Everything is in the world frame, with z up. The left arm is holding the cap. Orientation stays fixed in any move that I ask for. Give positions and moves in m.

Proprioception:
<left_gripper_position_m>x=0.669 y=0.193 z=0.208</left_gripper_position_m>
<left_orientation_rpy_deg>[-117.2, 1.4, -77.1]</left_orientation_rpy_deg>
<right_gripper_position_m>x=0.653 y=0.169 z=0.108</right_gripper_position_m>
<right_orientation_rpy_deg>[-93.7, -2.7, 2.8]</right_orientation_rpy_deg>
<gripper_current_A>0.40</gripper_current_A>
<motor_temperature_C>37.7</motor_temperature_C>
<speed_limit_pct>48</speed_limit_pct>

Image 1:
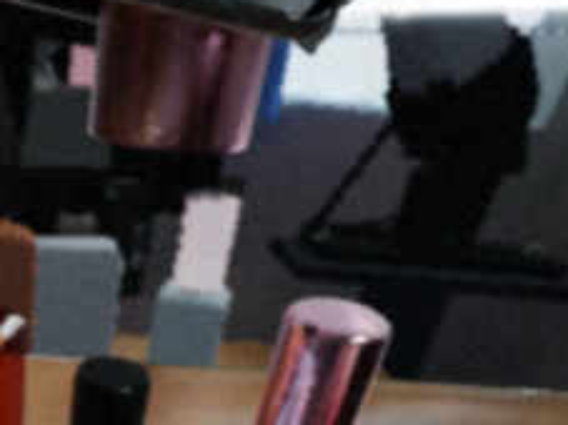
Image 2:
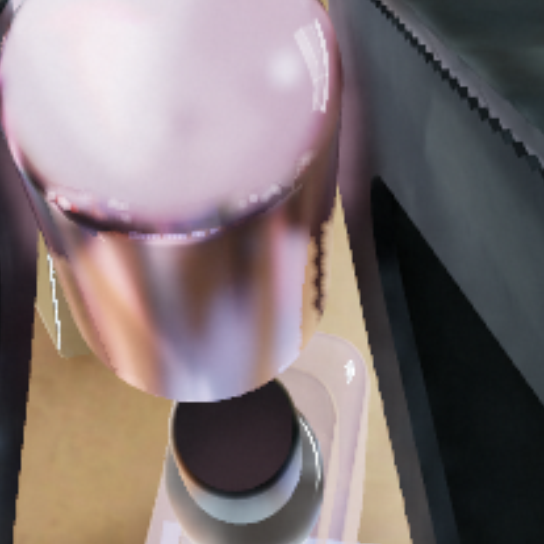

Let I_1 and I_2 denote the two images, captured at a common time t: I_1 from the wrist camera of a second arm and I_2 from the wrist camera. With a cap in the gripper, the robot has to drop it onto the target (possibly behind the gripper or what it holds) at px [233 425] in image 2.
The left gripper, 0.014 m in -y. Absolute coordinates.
x=0.669 y=0.179 z=0.208
